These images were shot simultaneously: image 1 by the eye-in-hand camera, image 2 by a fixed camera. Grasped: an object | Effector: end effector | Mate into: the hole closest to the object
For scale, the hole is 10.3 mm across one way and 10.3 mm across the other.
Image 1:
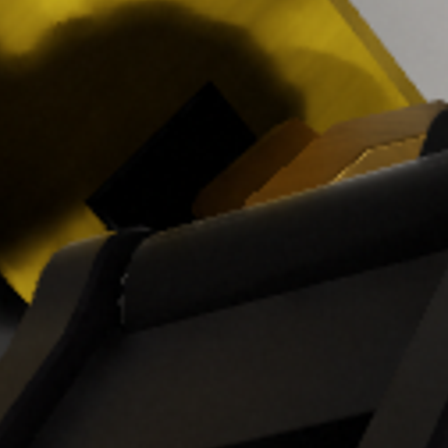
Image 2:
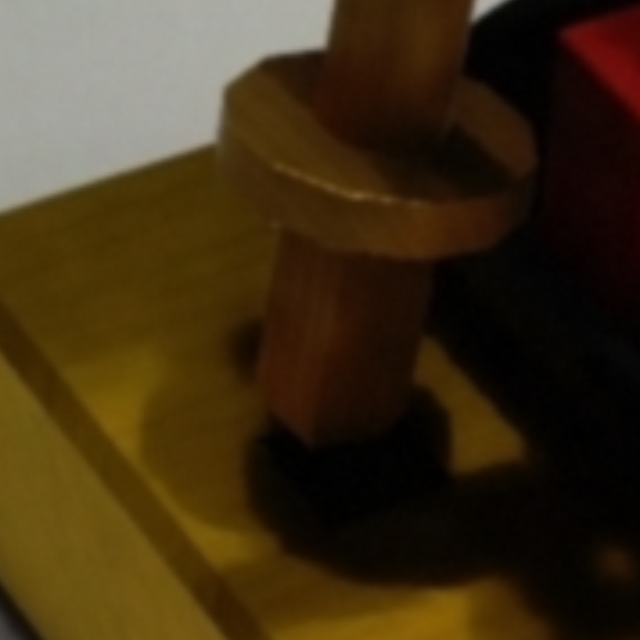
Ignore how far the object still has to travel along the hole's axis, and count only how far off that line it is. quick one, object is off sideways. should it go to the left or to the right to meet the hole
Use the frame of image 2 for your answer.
to the right
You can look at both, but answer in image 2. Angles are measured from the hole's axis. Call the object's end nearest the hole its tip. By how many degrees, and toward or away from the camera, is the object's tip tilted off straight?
11 degrees, toward the camera.
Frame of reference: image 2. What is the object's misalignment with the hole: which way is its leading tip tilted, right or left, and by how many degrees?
Left, 6 degrees
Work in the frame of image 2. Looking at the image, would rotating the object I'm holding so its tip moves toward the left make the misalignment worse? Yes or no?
Yes
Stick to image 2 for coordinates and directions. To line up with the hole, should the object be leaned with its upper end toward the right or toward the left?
Its upper end should be leaned toward the left.
